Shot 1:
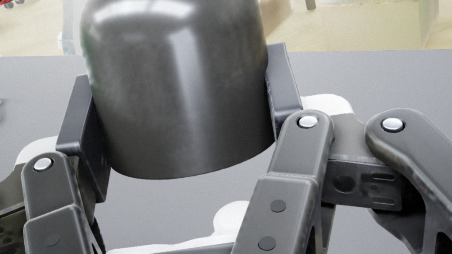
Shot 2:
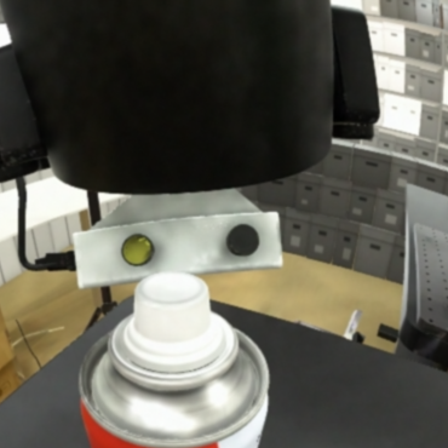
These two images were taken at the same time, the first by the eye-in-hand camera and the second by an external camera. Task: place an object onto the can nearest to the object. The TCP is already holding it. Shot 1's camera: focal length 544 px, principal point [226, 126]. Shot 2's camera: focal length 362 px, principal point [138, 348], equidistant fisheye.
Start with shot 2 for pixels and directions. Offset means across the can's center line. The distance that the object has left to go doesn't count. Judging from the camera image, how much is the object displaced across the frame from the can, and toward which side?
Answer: 4.6 mm toward the right

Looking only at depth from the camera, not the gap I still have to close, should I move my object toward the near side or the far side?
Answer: Toward the near side.

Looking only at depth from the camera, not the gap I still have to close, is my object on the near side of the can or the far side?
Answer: It's on the far side.

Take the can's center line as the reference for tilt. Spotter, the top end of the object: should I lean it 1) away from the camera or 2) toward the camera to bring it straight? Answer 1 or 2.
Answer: 1

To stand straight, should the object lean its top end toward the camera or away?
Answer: away

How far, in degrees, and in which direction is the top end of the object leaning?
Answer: 5.0° to the left
